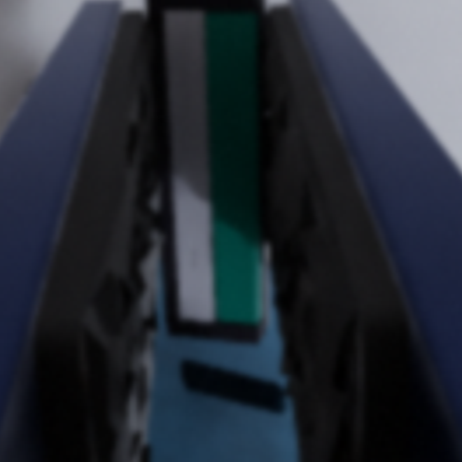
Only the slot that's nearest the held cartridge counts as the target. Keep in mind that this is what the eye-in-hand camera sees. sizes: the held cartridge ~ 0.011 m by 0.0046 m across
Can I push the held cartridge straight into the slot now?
No. Tilt the held cartridge's tail end 19 degrees right and 9 degrees to the far side, pivoting on its leading end. Twist it 15 degrees counterclockwise, as seen from its tail end. Shift the held cartridge 3.9 mm right and 1.8 mm to the far side. Then slide it straight in.

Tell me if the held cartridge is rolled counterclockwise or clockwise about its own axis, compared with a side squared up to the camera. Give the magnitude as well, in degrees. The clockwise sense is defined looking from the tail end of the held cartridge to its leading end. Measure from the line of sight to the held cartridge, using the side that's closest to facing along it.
Clockwise, 13 degrees

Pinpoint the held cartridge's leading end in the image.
[216, 330]

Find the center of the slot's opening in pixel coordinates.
[233, 386]

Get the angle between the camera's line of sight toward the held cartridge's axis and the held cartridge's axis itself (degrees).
55 degrees

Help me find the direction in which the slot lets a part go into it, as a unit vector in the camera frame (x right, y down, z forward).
[-0.31, 0.91, 0.28]

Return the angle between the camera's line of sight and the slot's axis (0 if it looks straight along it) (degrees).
59 degrees

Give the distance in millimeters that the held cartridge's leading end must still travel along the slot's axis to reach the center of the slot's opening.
6.5 mm

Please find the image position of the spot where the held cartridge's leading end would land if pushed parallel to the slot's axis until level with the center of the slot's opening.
[197, 380]
